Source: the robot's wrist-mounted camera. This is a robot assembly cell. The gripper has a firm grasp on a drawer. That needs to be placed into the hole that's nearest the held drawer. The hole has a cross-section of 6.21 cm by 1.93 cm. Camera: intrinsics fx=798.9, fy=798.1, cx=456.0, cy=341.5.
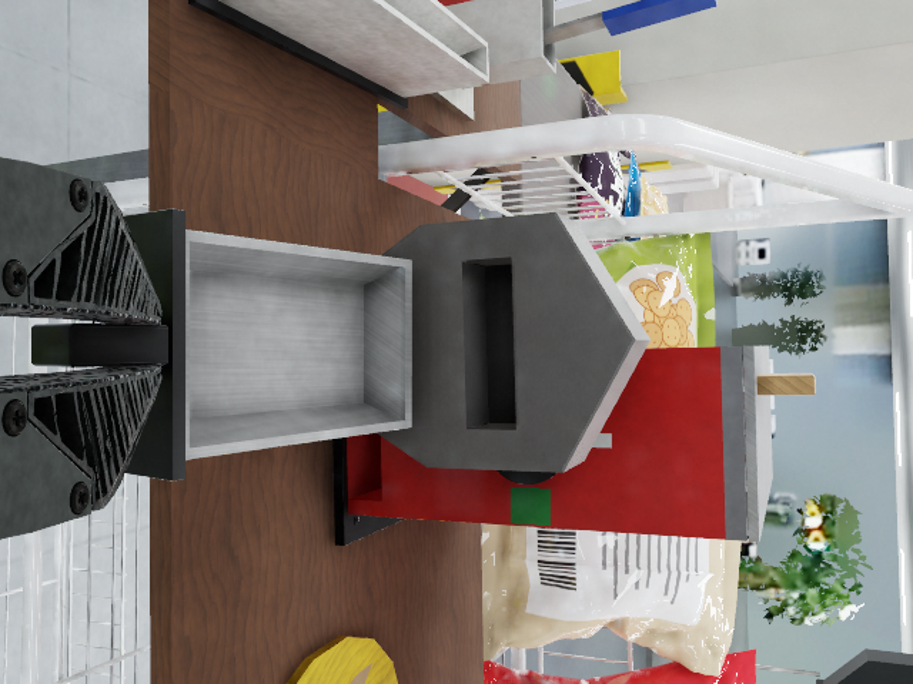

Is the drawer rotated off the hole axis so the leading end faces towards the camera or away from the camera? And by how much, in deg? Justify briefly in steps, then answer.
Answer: Leading end at (393, 343)
50 mm back along its center line: (291, 344)
If it were straight, that would be at (317, 344)
The difference has a component of 27.7 px away from the camera
At about 2.73 px/mm, that's 27.7 / 2.73 = 10.1 mm
Its rear end leans asin(10.1 / 50) = 12° that way, so its leading end points towards the camera
Answer: Towards, 12°

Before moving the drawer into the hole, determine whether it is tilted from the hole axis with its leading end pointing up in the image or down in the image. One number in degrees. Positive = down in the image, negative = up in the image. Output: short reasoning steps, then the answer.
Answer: Leading end at (393, 343)
50 mm back along its center line: (291, 344)
If it were straight, that would be at (317, 344)
The difference has a component of 0.6 px up in the image
At about 3.24 px/mm, that's 0.6 / 3.24 = 0.2 mm
Its rear end leans asin(0.2 / 50) = 0° that way
Answer: 0

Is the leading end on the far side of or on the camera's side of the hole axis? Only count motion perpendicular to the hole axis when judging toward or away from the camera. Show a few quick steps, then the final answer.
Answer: Leading end at (393, 343), hole at (488, 344)
Gap along the axis ≈ 13.6 mm
Pushed straight in, it lands at (410, 343)
Its miss has a component of 78.2 px away from the camera
Scale that way ≈ 2.47 px/mm
Offset = 78.2 / 2.47 = 31.7 mm
Answer: Far side

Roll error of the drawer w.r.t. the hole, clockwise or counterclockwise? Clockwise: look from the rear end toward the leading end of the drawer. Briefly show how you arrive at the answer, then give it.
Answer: Across its leading end, its midline runs from (393, 426) to (393, 261)
Matched to the hole, that would run from (395, 426) to (391, 261)
So it's rolled about 2° clockwise
Answer: Clockwise

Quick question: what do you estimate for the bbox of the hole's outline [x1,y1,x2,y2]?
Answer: [461, 256, 516, 430]

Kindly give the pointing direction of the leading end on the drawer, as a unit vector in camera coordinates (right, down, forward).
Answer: [0.57, 0.00, 0.82]

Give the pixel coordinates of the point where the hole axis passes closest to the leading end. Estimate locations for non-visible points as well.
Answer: (474, 344)

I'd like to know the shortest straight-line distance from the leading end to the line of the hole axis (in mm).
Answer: 31.7 mm
